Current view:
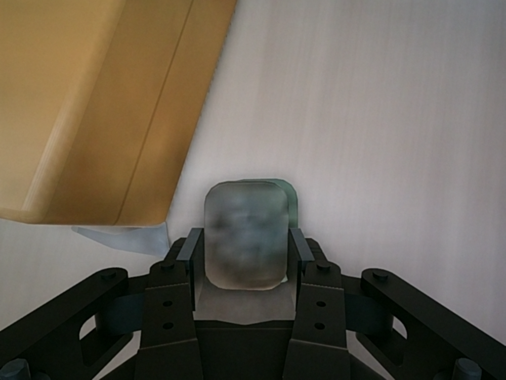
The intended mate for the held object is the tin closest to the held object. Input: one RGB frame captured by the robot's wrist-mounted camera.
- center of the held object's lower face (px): (245, 235)
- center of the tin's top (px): (260, 229)
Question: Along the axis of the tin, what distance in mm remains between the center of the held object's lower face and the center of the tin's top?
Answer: Can't tell exactly from nearly end-on: roughly 2 to 19 mm. A look from the side would help.
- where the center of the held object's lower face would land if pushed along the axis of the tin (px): (245, 234)
